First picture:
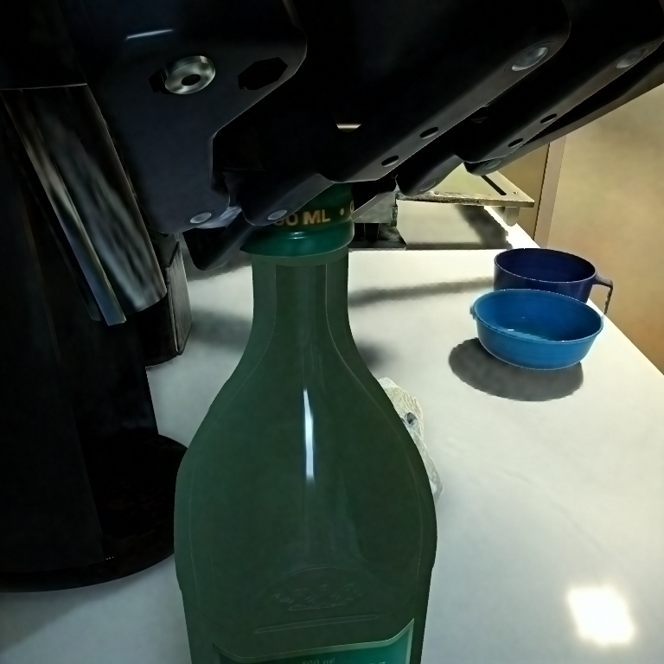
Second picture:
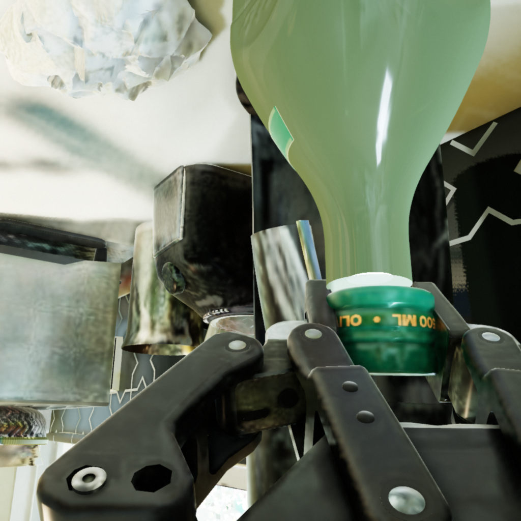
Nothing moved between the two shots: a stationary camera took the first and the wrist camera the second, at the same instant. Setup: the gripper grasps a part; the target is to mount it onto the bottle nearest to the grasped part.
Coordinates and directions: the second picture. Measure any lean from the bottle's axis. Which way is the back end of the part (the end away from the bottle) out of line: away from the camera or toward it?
Away from the camera

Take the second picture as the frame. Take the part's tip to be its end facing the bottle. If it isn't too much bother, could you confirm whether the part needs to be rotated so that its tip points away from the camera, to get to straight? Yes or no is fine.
Yes

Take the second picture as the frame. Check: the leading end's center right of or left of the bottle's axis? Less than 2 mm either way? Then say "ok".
Right

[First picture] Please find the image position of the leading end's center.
(292, 241)

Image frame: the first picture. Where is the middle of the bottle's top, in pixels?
(300, 249)

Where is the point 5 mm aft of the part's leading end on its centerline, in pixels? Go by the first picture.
(291, 221)

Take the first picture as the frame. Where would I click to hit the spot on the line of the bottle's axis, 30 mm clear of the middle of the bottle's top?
(298, 128)

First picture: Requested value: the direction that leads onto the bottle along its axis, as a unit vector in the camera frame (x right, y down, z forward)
[-0.01, 0.89, 0.45]

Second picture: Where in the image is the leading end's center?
(378, 294)

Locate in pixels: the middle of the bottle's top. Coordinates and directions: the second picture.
(368, 285)

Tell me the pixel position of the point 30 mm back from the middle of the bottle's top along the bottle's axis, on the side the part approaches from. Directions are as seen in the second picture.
(374, 389)

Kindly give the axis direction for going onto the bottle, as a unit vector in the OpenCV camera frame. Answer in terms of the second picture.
[0.01, -0.95, 0.30]

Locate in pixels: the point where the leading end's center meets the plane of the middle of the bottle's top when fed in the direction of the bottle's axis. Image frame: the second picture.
(378, 285)

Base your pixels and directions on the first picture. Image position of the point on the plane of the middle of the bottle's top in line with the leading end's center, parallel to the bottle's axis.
(293, 251)

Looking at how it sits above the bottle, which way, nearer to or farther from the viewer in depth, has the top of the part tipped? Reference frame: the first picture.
Away from the viewer

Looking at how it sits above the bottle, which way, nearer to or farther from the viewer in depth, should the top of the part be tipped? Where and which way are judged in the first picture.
Toward the viewer
